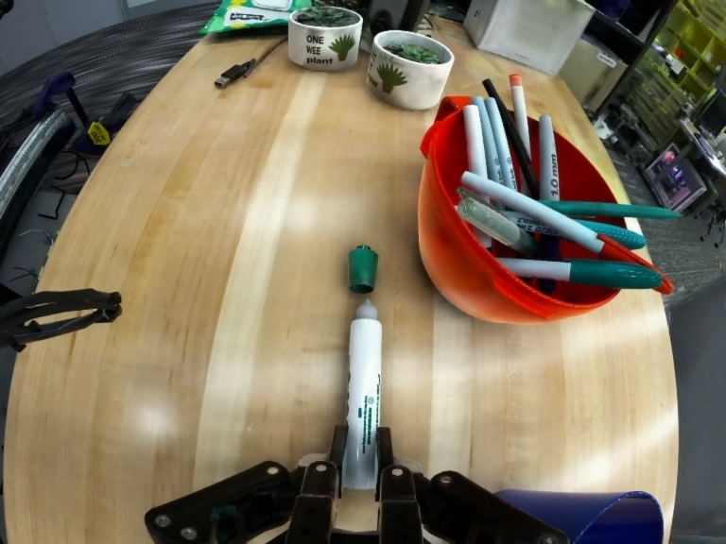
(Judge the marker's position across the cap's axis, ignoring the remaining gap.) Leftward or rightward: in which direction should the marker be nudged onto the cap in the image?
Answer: Leftward
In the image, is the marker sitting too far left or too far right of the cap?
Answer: Right
